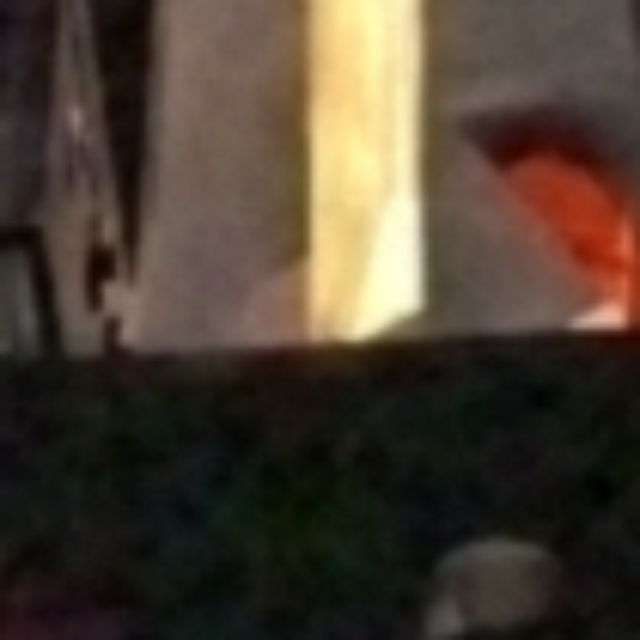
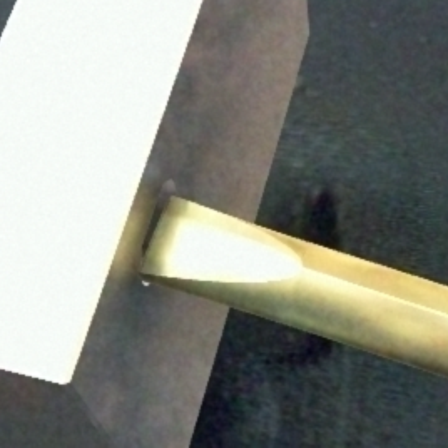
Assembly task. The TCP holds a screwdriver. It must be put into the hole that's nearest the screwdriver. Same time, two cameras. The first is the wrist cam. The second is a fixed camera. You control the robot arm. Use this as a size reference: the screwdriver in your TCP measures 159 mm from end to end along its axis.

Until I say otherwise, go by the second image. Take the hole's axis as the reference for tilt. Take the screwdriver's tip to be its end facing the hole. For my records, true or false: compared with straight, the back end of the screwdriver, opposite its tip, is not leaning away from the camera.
False
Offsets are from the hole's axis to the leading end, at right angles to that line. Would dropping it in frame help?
No
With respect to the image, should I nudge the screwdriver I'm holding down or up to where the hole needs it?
up
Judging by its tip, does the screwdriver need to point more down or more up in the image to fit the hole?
down
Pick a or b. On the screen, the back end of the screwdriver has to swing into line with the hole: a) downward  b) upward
b
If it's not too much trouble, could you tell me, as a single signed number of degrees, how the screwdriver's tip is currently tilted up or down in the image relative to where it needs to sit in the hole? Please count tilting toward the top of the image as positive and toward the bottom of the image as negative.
+5°
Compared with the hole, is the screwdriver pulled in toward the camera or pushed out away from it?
Pulled in
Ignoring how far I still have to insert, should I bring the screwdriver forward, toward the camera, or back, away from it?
I should bring it back.
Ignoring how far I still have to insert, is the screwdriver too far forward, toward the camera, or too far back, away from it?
It's too far forward.
